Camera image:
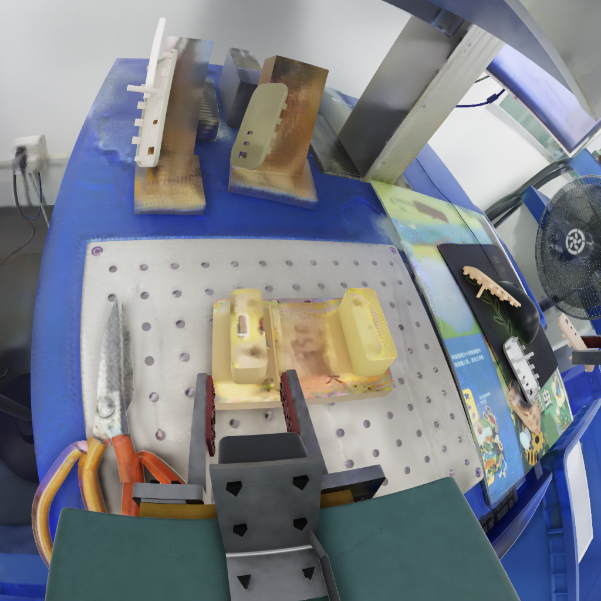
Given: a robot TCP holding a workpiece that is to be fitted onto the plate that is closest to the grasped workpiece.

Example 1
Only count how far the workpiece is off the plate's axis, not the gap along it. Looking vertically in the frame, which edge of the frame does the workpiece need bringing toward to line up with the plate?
The bottom edge

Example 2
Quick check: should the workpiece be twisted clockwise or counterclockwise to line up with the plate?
counterclockwise

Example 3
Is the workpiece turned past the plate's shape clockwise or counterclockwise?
clockwise

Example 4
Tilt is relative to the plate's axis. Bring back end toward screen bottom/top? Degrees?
Toward screen bottom, 9°

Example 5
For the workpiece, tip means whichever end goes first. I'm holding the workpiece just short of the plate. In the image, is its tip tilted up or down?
Down

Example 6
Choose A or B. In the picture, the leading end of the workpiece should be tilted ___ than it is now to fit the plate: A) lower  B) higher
B

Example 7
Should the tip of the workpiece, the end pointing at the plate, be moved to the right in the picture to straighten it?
No

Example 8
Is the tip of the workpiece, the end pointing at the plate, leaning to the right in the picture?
Yes

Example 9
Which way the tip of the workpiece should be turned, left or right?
It should be turned to the left.

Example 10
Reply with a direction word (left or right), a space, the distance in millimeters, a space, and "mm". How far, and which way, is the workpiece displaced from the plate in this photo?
left 17.4 mm
